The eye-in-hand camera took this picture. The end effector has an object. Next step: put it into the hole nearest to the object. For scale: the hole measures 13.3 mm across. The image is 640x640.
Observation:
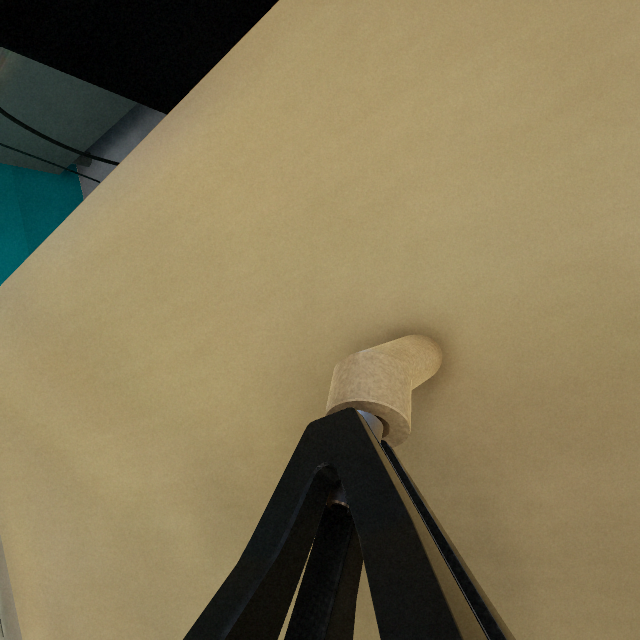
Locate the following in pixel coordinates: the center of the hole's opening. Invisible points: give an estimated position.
(366, 427)
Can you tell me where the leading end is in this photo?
(361, 420)
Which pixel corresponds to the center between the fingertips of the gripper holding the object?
(350, 435)
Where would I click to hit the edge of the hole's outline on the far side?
(364, 439)
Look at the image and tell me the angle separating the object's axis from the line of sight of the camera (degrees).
59
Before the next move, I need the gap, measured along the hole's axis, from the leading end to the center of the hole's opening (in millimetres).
2.7
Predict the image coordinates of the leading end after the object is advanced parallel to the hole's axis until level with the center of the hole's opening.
(362, 412)
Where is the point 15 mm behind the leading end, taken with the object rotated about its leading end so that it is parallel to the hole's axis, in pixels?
(354, 474)
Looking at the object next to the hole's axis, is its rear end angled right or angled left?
left
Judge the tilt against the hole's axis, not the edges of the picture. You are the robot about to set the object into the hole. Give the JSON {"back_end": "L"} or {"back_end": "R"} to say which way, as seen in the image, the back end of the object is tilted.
{"back_end": "L"}
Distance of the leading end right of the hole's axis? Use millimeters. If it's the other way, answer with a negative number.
-1.6
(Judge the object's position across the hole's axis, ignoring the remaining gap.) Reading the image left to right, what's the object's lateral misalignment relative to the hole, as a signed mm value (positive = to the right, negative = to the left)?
-1.6 mm
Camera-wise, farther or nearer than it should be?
Nearer
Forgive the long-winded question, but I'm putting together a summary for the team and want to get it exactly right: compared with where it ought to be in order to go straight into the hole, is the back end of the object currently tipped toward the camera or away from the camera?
Away
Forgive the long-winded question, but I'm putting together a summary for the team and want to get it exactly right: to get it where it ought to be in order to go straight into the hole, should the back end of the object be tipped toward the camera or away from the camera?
Toward
